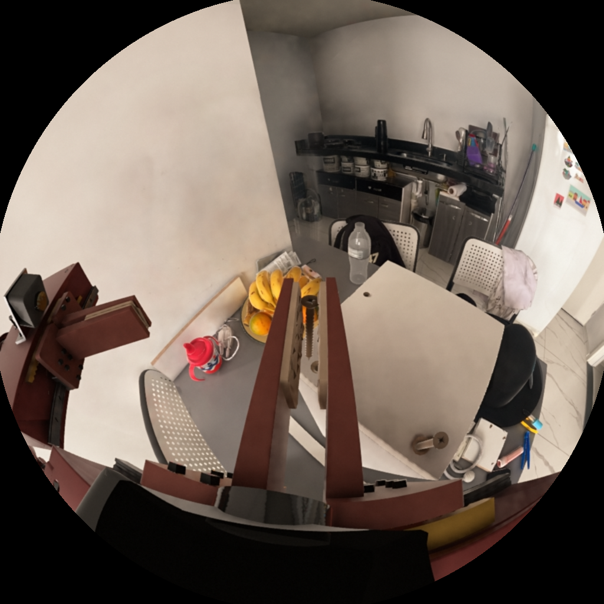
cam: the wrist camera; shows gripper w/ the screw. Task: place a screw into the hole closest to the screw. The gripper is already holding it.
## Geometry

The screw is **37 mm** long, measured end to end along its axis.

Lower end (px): (308, 360)
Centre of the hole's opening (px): (317, 366)
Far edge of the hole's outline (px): (316, 361)
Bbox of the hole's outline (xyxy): [311, 361, 323, 372]
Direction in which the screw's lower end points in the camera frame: [0.01, 0.79, 0.61]
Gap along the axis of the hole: 13.2 mm
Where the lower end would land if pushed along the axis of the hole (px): (311, 371)

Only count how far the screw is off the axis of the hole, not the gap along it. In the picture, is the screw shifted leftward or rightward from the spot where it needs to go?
It's shifted leftward.

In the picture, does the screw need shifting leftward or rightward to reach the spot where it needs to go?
It needs shifting rightward.

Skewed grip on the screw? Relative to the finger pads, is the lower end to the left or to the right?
Left

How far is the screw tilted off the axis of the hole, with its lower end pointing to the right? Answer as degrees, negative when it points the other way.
-10

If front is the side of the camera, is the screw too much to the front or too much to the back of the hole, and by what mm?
Too much to the front, 1.7 mm.

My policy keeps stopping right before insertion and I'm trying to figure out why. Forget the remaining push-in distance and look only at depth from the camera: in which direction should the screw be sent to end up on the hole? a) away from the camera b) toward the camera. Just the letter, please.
a

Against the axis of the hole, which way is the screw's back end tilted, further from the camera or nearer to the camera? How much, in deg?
Further, 8 degrees

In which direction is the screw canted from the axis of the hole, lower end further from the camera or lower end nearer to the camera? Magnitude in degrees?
Nearer, 8 degrees
